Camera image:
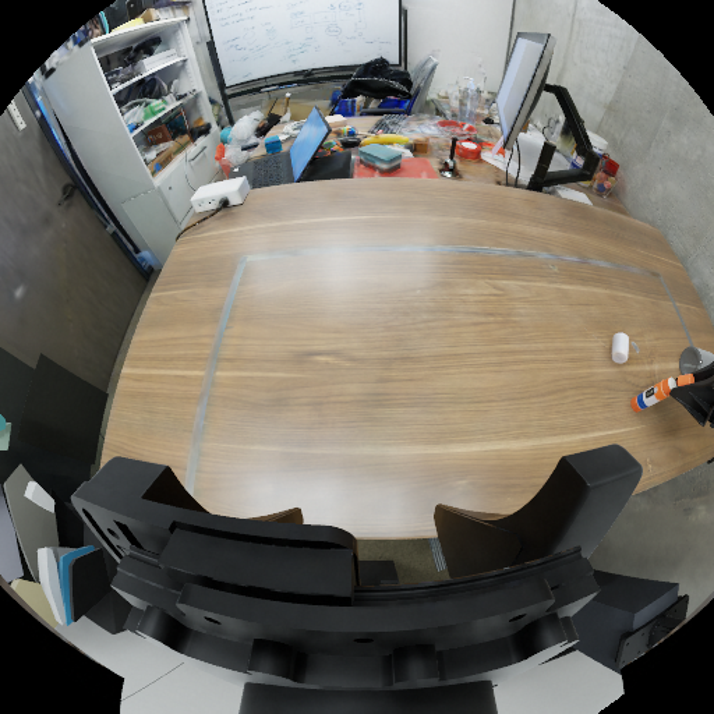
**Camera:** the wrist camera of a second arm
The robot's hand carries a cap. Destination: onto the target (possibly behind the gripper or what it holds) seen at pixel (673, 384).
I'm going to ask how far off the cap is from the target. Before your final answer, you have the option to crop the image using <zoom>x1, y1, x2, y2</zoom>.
<zoom>574, 310, 714, 450</zoom>
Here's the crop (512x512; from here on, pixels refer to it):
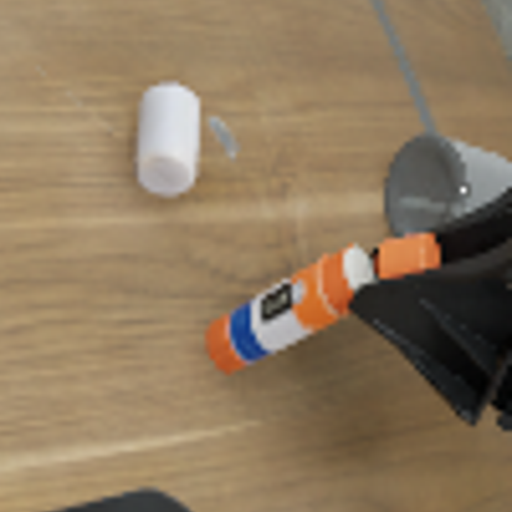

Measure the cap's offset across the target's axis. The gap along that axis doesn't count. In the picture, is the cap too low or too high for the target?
It's too low in the picture.

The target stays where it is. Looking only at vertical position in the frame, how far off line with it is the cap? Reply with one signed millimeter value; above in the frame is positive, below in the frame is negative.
-6.8 mm

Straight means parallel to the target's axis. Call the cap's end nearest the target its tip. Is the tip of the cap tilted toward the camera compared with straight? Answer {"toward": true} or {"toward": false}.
{"toward": true}

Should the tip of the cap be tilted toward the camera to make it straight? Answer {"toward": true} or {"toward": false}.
{"toward": false}

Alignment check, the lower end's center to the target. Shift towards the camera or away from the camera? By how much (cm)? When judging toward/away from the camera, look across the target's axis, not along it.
Can't tell exactly from this view: probably between 0.90 cm towards and 1.00 cm away. I'd look again from closer, or from another side.

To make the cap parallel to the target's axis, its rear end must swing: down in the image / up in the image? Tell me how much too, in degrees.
up, 17°

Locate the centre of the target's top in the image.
[362, 270]

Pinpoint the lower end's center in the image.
[387, 274]

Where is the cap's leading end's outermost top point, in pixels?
[383, 241]

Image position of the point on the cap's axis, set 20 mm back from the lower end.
[425, 267]

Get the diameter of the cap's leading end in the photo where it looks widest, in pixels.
66 px

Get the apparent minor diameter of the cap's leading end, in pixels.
19 px

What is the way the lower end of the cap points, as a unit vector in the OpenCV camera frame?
[-0.14, 0.18, 0.97]

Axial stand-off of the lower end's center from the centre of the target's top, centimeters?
Can't tell exactly from this far: about 0.00 to 4.70 cm. A closer look would help.

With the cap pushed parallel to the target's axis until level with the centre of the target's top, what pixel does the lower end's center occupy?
[368, 285]

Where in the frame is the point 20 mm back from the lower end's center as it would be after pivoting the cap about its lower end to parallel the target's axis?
[420, 254]
